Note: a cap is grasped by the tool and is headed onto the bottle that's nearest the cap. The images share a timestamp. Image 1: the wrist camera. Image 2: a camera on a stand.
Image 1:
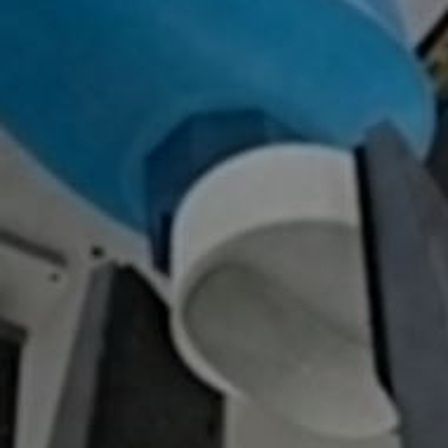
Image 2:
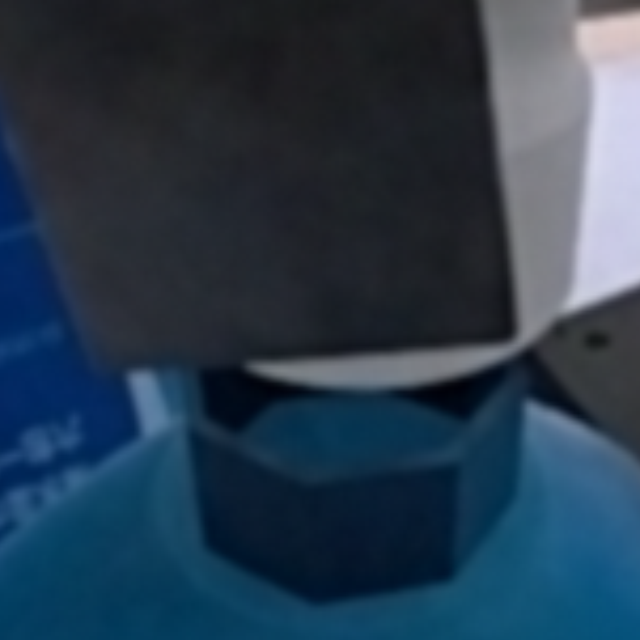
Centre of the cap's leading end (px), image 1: (289, 238)
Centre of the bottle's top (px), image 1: (236, 235)
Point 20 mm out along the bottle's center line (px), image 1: (246, 339)
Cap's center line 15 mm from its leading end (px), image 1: (299, 315)
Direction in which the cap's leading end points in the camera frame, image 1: [-0.08, -0.60, 0.80]
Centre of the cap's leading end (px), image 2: (370, 257)
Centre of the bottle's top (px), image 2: (346, 359)
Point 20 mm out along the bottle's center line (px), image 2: (341, 112)
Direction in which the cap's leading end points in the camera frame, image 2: [0.01, 0.87, 0.49]
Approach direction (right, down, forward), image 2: [-0.01, 0.87, 0.49]
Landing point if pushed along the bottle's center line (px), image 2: (370, 302)
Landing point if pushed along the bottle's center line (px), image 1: (287, 217)
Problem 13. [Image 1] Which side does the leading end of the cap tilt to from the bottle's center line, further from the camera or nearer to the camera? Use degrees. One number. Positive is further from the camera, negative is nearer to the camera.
+1
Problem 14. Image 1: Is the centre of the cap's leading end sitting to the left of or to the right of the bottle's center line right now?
Right
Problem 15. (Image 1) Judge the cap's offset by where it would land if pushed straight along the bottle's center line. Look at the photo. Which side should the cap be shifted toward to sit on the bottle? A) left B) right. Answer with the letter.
A
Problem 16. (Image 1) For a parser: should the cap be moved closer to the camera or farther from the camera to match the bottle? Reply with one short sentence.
It should be moved farther from the camera.
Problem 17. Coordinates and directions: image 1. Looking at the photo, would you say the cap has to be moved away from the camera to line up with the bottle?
Yes
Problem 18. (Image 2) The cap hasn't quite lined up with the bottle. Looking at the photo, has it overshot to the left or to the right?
It has overshot to the right.
